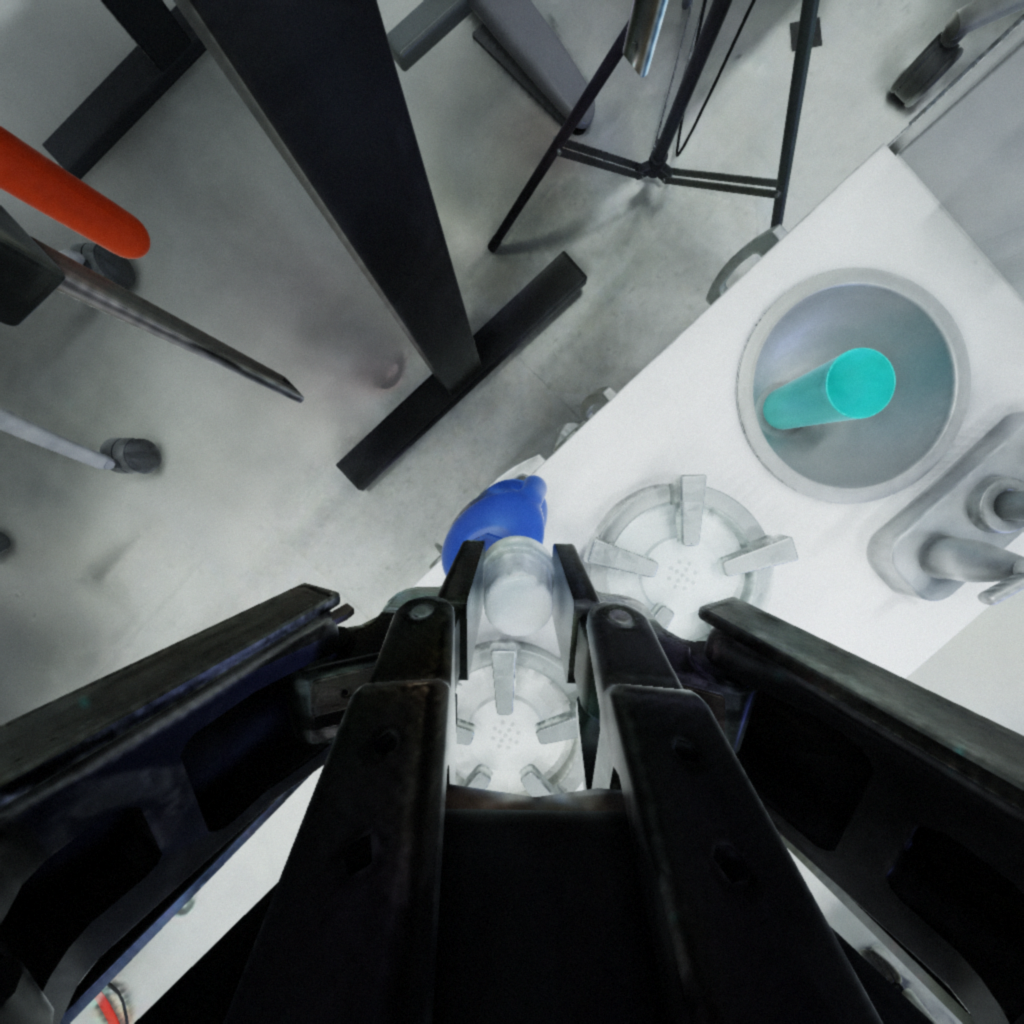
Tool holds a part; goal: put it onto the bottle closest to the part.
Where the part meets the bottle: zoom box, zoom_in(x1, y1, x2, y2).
zoom_in(410, 490, 590, 670)
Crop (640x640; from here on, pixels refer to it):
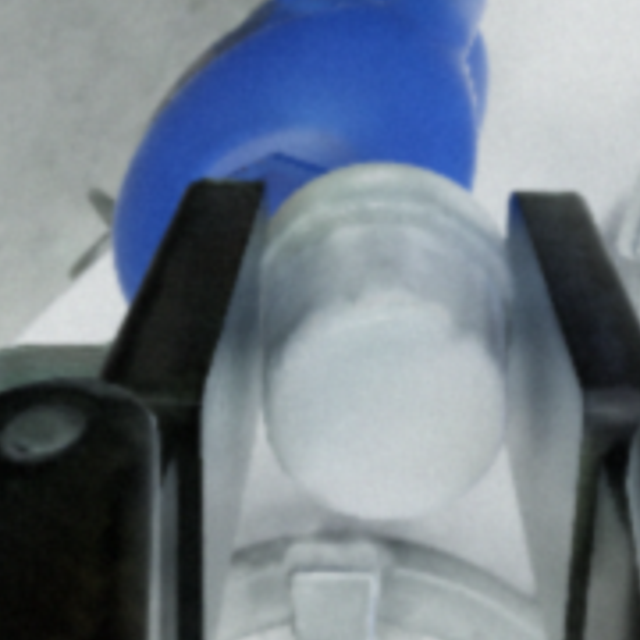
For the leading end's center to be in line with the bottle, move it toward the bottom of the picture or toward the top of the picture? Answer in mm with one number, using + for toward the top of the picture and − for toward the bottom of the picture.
-1
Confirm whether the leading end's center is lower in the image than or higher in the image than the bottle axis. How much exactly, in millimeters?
higher, 1 mm
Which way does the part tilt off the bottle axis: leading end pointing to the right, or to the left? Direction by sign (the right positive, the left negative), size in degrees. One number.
0
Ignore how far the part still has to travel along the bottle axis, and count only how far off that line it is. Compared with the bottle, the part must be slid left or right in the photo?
Left
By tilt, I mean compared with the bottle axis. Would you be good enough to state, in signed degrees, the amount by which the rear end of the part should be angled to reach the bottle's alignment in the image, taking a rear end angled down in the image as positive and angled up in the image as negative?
-14°
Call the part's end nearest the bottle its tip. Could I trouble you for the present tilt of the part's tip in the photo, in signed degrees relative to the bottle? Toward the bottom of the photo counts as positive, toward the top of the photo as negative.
-14°
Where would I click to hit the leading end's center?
(381, 280)
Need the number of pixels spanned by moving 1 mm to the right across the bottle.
8.8
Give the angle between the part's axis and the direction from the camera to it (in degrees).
26 degrees
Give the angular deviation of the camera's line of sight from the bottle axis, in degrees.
11 degrees
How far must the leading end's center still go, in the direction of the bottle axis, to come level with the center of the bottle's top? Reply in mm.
Can't tell exactly when looking along the axis: about 17 to 32 mm. A side view would settle it.
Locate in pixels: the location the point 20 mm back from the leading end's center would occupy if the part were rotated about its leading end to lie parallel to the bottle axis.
(384, 335)
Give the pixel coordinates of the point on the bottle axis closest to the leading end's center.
(259, 287)
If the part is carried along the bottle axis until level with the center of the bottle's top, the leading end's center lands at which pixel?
(379, 238)
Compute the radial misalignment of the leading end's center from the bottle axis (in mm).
12 mm
